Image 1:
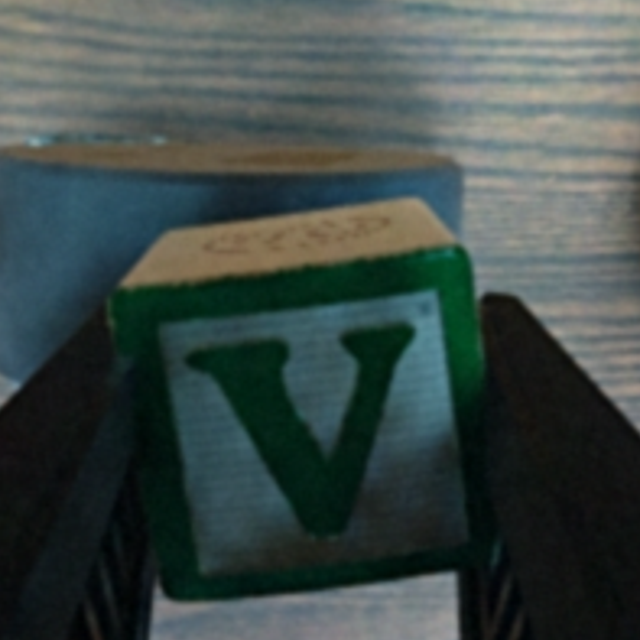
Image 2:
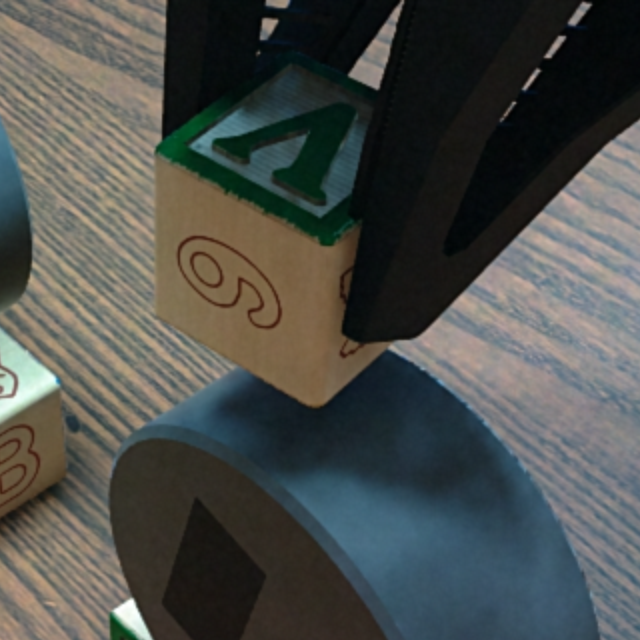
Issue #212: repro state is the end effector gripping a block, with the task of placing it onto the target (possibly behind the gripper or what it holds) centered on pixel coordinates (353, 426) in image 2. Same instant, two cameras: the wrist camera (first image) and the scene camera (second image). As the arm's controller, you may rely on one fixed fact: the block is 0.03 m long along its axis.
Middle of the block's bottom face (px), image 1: [309, 343]
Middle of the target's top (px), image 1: [197, 306]
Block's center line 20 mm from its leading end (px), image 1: [310, 401]
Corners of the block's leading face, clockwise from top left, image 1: [155, 231], [425, 193], [456, 444], [197, 478]
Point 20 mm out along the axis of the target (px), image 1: [177, 345]
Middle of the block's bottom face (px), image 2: [296, 307]
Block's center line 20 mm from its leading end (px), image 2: [304, 198]
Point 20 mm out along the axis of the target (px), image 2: [361, 324]
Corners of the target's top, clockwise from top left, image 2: [226, 447], [391, 339], [479, 404], [313, 520]
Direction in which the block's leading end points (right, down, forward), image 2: [0.05, 0.71, 0.70]
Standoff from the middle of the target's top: 13 mm
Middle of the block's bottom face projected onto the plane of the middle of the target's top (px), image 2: [294, 370]
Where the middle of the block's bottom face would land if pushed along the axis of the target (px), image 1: [308, 318]
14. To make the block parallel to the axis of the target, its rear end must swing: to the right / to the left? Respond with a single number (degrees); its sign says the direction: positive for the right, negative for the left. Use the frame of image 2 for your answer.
-1.2
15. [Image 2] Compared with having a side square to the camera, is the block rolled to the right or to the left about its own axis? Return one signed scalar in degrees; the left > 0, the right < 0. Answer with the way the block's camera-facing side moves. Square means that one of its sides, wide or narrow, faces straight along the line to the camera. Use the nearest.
35.0
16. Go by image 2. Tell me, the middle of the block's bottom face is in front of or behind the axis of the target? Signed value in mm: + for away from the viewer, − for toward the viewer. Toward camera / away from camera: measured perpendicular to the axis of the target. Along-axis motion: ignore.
10
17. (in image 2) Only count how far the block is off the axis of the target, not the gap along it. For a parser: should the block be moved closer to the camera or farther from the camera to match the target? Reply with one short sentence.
It should be moved closer to the camera.
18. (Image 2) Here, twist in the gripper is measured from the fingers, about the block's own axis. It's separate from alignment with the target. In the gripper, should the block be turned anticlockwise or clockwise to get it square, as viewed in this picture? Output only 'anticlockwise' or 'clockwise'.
clockwise
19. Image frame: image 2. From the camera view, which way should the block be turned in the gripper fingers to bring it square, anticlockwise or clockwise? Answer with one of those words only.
clockwise
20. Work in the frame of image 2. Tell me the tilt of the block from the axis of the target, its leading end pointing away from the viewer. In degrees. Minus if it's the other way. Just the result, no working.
-0.9
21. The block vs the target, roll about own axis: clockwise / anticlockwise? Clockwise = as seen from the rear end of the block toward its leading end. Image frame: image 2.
Anticlockwise
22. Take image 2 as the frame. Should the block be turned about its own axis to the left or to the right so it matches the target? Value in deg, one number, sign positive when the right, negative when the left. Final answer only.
-9.0
